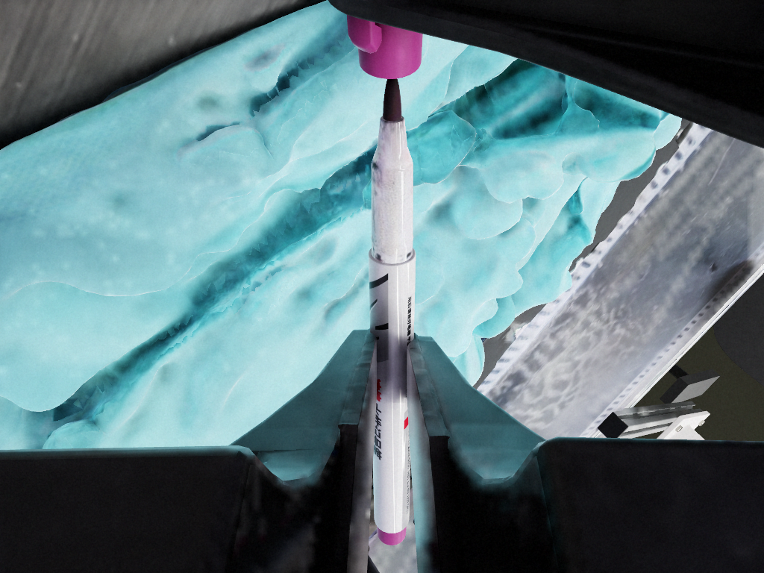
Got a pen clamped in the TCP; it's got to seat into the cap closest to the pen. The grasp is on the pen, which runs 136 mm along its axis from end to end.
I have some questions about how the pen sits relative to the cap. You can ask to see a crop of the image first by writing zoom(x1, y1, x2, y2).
zoom(270, 0, 530, 260)
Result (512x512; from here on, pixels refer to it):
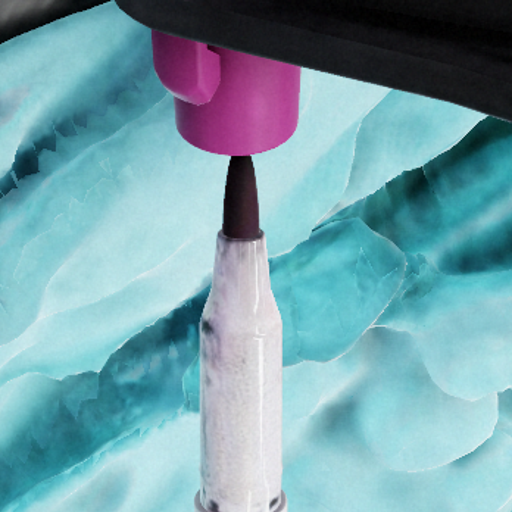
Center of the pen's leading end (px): [241, 151]
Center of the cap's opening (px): [236, 123]
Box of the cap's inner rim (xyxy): [185, 96, 288, 152]
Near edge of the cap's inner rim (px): [236, 152]
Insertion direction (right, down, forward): [-0.01, -0.63, -0.77]
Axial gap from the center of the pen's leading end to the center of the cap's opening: 3 mm
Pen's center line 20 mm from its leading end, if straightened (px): [241, 327]
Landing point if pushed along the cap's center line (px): [241, 123]
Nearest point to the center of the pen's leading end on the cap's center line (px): [236, 151]
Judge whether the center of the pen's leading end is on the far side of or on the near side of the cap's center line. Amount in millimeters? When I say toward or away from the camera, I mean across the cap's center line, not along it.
0 mm
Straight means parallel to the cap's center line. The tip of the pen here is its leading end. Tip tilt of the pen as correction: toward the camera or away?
As correction, the tip should be tilted 15.7° toward the camera.
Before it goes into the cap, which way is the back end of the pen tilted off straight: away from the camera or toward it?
The back end is tilted 15.7° toward the camera.
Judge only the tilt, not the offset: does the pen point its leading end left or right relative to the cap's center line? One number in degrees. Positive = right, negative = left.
0.3
